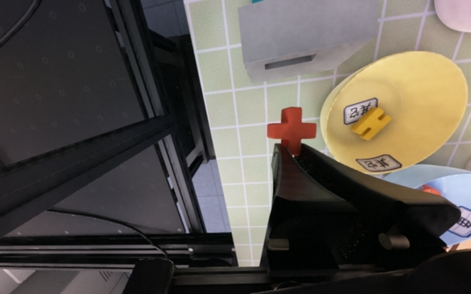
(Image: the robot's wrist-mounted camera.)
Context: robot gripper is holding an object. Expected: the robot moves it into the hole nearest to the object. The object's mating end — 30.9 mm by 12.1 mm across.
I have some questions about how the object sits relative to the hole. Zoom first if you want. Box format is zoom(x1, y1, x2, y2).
zoom(220, 40, 380, 200)
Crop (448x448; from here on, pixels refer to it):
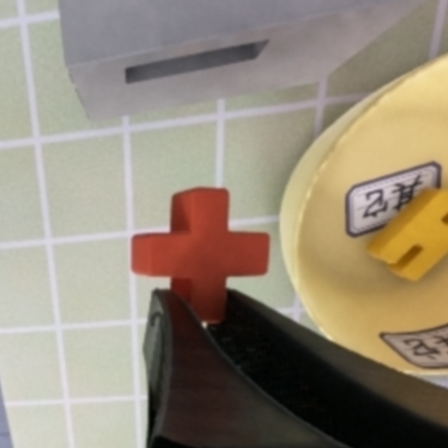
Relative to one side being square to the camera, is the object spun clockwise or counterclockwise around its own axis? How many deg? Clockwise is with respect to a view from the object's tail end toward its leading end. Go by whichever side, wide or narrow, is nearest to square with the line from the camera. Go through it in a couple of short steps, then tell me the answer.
Across its leading end, its midline runs from (181, 189) to (217, 189)
Square to the camera, that would run from (178, 190) to (220, 188)
So it's rolled about 29° clockwise
Final answer: Clockwise, 29 deg
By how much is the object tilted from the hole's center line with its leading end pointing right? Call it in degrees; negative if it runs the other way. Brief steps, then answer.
Leading end at (199, 189)
30 mm back along its center line: (196, 307)
If it were straight, that would be at (206, 306)
The difference has a component of 10.8 px left
At about 4.08 px/mm, that's 10.8 / 4.08 = 2.6 mm
Its tail end leans asin(2.6 / 30) = 5° that way, so its leading end points right
Final answer: 5
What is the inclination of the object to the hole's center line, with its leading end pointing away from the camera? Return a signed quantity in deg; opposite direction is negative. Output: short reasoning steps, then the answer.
If it were straight, the object would be seen about 87° from end-on
It's seen about 83° from end-on
Its tail end leans 87 - 83 = 4° toward the camera, so its leading end points away from the camera
Final answer: 4
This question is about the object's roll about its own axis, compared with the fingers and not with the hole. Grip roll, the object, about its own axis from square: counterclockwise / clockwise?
Clockwise
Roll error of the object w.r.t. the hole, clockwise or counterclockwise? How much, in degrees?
Clockwise, 22 deg
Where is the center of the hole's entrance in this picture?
(191, 63)
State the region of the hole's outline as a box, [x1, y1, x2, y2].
[124, 38, 271, 84]
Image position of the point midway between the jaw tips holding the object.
(189, 317)
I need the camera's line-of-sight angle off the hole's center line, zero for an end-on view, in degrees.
73 deg
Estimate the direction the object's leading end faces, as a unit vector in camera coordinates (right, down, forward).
[-0.02, -0.99, -0.12]
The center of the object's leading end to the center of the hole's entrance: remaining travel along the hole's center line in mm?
29.7 mm
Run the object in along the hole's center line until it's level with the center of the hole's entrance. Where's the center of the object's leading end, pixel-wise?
(191, 64)
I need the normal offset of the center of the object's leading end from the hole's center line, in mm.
0.5 mm
